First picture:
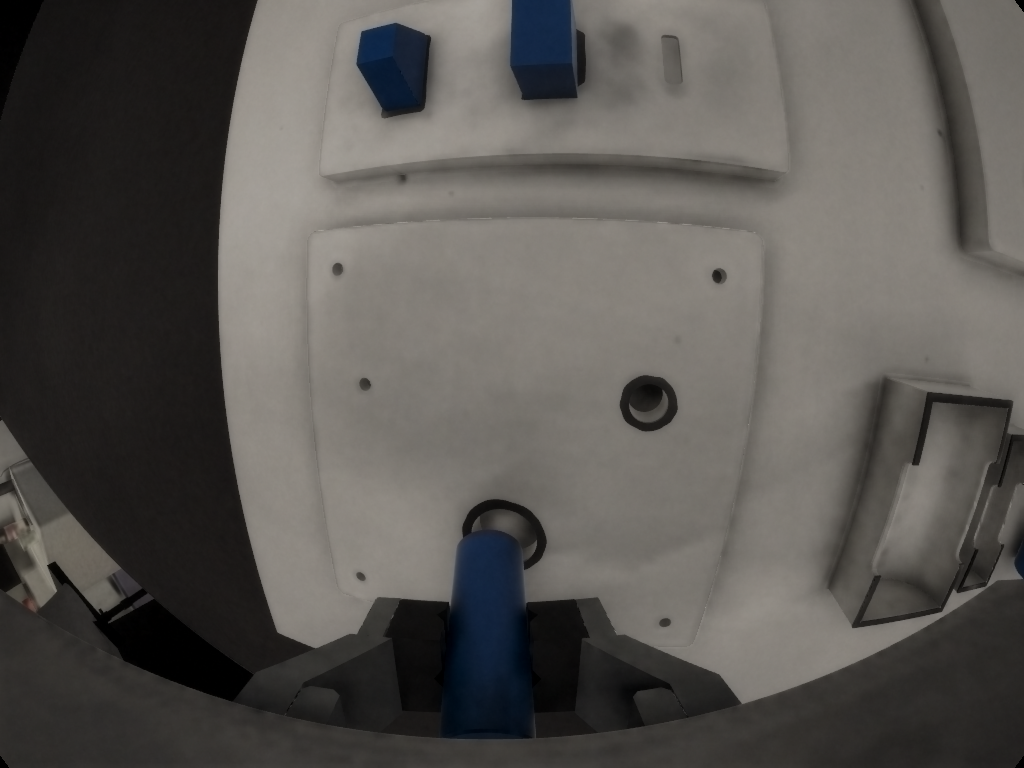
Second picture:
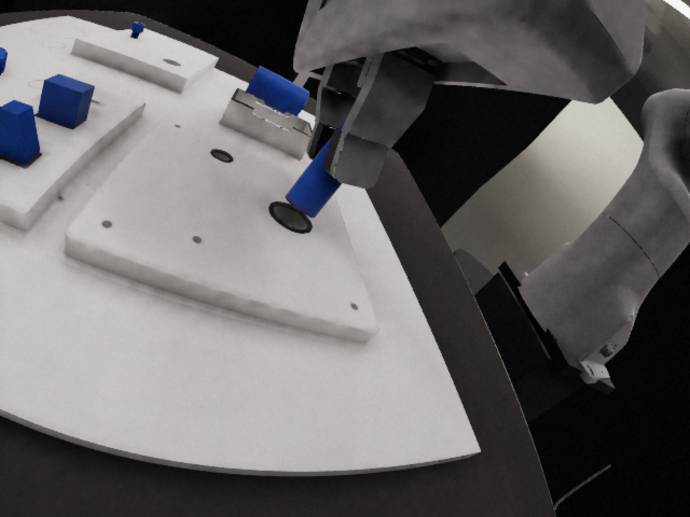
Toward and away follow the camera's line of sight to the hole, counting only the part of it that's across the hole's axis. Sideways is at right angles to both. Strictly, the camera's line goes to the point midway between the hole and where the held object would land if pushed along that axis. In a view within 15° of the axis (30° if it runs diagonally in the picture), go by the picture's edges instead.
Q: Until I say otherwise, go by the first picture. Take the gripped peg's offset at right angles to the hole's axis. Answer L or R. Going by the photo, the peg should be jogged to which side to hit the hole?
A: R

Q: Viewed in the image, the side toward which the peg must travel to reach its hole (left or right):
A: Right

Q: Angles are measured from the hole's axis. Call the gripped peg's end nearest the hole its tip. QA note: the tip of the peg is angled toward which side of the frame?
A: Left

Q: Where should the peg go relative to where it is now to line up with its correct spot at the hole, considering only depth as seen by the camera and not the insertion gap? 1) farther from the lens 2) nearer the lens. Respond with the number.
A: 2

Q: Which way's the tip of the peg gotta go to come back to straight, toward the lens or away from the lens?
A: Away
